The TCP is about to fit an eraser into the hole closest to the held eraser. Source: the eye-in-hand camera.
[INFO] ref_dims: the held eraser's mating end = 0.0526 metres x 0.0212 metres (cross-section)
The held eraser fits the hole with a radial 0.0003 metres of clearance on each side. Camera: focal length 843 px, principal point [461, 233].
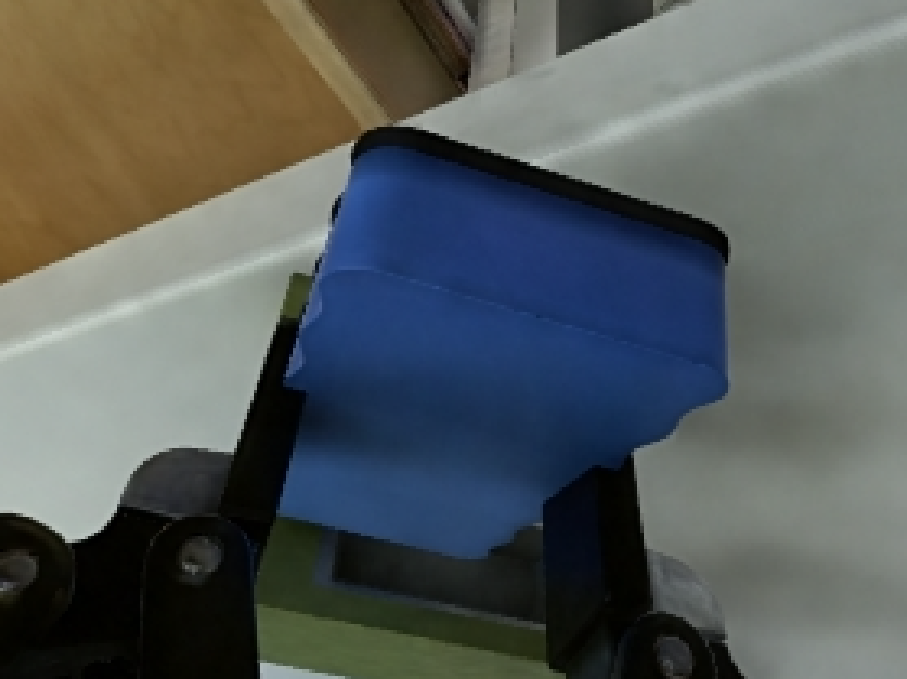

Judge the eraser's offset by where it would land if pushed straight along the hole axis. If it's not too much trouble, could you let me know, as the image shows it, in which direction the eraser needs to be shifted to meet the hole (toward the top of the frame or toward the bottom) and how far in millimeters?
Toward the bottom of the frame, 9.7 mm
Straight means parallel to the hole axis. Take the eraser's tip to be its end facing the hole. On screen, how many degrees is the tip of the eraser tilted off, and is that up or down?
9°, up
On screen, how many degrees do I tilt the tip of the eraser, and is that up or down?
9°, down
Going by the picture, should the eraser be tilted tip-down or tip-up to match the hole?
tip-down
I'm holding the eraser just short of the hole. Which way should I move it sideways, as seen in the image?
Right.
